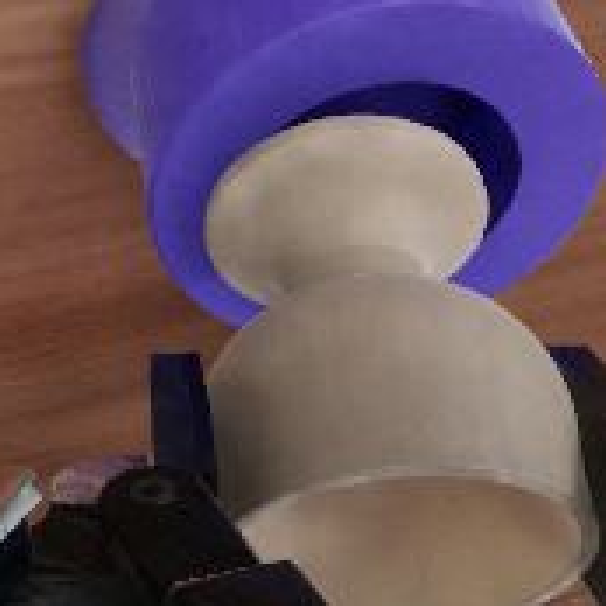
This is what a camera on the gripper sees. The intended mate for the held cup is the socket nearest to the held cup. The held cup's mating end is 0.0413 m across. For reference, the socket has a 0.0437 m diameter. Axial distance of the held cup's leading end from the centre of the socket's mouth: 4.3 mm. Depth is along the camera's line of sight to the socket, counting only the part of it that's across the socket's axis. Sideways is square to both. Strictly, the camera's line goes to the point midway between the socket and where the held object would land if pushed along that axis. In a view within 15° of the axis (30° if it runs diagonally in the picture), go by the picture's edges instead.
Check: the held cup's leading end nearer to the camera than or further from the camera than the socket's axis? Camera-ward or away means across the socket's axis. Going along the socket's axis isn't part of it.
Nearer

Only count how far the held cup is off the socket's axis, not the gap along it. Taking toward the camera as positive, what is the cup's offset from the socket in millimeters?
3.7 mm

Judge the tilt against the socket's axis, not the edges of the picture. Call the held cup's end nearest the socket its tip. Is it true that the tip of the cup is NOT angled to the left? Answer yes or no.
yes

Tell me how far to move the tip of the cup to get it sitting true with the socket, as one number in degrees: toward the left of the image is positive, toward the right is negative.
6°

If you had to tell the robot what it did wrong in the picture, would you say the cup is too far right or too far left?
I'd say it's too far left.

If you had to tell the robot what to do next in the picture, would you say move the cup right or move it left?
I'd say move it right.
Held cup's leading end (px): (341, 210)
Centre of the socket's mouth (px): (377, 195)
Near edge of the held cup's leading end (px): (309, 116)
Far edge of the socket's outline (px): (404, 283)
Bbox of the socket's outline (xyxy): [237, 81, 521, 292]
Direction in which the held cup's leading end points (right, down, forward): [0.01, -0.77, 0.63]
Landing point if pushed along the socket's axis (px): (335, 191)
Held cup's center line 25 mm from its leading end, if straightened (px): (379, 336)
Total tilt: 6°
